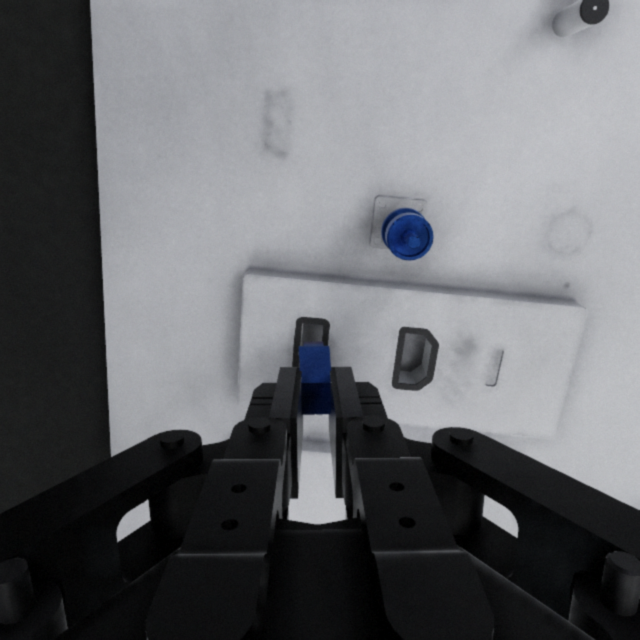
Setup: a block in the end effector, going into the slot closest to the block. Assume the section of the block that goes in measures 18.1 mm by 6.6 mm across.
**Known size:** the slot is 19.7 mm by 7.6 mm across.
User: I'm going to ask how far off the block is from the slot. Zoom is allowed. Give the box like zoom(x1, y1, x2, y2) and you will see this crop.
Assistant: zoom(280, 300, 420, 440)
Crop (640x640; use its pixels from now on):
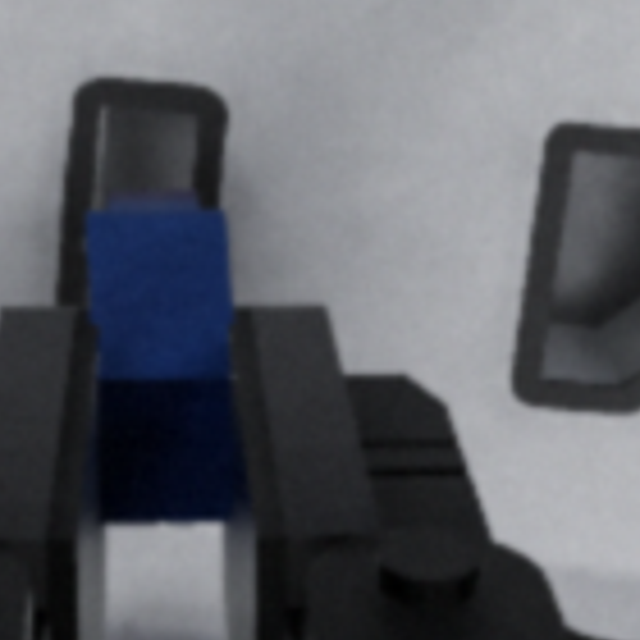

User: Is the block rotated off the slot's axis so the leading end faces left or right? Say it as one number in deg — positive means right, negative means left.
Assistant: -3

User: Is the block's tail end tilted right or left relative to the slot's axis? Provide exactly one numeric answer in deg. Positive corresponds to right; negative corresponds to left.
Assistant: 3

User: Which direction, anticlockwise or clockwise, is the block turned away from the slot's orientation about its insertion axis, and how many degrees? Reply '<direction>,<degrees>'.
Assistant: anticlockwise,6

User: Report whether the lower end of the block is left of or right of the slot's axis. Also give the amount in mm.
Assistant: 1.7 mm right

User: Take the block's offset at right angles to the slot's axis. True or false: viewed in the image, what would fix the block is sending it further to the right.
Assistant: False

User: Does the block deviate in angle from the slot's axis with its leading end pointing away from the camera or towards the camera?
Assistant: Away

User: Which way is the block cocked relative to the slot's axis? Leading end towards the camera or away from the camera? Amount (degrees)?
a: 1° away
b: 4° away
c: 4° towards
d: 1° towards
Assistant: b

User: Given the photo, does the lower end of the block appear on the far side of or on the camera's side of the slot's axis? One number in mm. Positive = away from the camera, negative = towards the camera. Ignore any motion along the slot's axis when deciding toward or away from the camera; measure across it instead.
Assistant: 2.6

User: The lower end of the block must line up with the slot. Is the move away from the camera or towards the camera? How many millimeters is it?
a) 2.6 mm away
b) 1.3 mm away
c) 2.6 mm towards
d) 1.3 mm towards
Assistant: c
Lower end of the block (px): (154, 305)
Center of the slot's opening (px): (139, 230)
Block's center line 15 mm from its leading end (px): (159, 380)
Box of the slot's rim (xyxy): [80, 104, 200, 351]
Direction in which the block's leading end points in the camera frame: [-0.04, -0.25, 0.97]
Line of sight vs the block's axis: 20°
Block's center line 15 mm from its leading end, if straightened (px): (145, 393)
